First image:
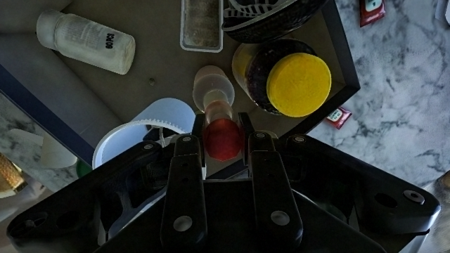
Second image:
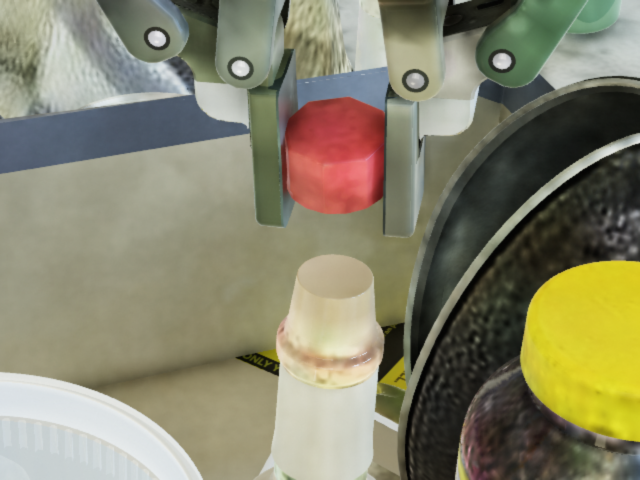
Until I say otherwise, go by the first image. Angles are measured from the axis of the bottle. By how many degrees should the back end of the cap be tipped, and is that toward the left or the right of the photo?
5°, toward the right.
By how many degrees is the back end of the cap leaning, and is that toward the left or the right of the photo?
5°, toward the left.
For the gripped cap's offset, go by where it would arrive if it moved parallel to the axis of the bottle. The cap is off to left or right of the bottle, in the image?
Left
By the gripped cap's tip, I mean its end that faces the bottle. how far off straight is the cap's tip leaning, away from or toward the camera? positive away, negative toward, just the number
-6°
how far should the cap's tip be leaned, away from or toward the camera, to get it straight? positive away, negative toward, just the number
+6°
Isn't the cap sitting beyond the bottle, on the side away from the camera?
No
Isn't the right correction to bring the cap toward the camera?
No
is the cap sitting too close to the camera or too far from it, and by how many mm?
too close to the camera, 2.5 mm
